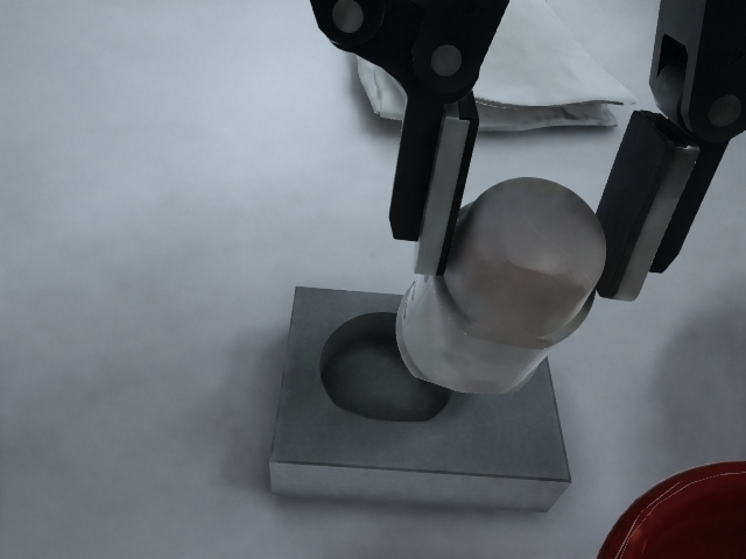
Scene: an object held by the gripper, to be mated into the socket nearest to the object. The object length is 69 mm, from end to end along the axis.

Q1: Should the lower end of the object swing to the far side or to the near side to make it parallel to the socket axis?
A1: Near side
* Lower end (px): (468, 331)
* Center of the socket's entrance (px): (388, 366)
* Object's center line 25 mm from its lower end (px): (488, 306)
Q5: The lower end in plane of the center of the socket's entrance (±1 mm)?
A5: No
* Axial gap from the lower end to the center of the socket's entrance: 23 mm
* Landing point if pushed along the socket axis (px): (453, 371)
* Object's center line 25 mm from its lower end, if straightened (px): (487, 278)
